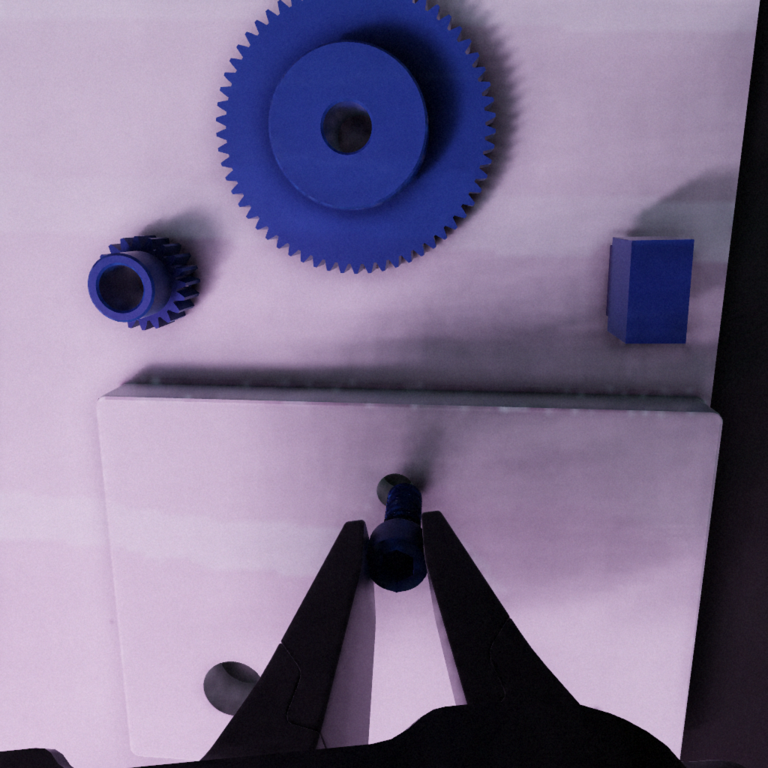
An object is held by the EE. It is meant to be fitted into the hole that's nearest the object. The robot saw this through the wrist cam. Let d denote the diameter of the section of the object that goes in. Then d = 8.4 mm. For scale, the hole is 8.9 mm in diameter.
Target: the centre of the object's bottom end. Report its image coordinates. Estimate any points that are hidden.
(404, 497)

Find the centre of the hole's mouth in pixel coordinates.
(395, 491)

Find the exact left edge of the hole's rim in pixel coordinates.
(377, 488)

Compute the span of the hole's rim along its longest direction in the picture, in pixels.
37

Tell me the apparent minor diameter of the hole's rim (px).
34

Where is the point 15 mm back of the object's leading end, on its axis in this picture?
(401, 529)

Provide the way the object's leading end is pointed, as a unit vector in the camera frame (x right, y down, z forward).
[0.08, -0.32, 0.94]

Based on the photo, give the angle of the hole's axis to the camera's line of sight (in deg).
23

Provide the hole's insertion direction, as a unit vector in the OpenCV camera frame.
[0.09, -0.24, 0.97]

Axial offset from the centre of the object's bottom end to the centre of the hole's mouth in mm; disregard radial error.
2.9 mm

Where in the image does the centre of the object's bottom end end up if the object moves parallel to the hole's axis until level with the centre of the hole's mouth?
(405, 492)

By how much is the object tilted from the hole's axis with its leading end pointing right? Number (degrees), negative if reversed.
-1

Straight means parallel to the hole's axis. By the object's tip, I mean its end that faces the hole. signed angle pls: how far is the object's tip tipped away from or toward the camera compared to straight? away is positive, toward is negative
-5°

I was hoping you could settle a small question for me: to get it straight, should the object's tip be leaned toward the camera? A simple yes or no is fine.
No

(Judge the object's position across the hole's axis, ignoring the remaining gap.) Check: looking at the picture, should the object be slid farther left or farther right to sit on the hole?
Farther left

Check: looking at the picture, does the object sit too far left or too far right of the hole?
Too far right

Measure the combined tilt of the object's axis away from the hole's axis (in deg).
5
